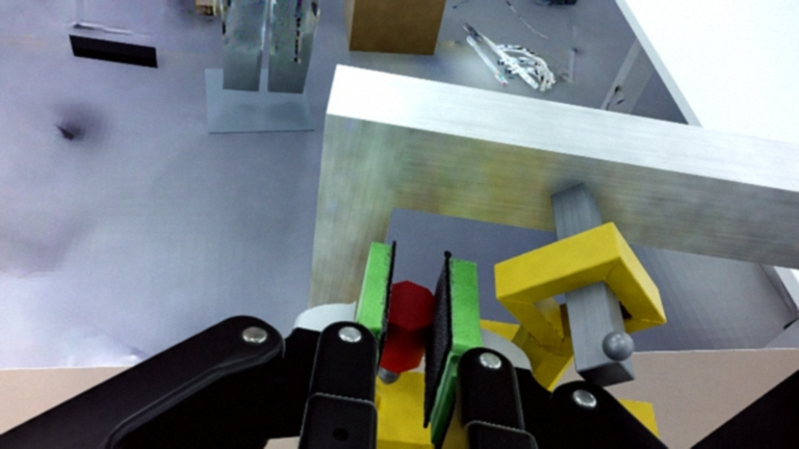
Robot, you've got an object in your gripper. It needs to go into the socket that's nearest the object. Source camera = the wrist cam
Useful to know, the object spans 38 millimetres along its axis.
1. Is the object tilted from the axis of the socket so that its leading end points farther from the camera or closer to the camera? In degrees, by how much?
4.4 degrees closer
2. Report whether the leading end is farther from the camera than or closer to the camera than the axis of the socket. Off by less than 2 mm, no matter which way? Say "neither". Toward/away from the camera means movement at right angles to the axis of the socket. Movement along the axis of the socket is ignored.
Farther
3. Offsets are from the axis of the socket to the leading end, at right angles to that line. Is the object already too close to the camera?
No
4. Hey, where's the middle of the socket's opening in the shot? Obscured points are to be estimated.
(367, 400)
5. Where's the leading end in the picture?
(386, 380)
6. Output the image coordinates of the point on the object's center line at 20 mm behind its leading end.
(397, 342)
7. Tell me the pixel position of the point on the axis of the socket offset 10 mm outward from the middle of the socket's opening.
(371, 385)
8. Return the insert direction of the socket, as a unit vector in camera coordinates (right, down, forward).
[-0.16, 0.65, 0.74]
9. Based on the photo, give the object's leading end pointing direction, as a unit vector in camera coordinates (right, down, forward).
[-0.17, 0.71, 0.69]
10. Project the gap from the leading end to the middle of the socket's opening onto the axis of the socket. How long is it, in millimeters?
8.2 mm
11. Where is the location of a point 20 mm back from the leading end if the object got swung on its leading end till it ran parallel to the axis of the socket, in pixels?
(397, 347)
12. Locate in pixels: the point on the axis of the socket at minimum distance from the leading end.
(370, 388)
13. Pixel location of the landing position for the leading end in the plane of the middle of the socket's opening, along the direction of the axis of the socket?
(383, 392)
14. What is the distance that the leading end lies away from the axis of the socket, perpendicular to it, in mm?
5.7
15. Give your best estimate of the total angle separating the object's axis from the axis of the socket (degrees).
4.5
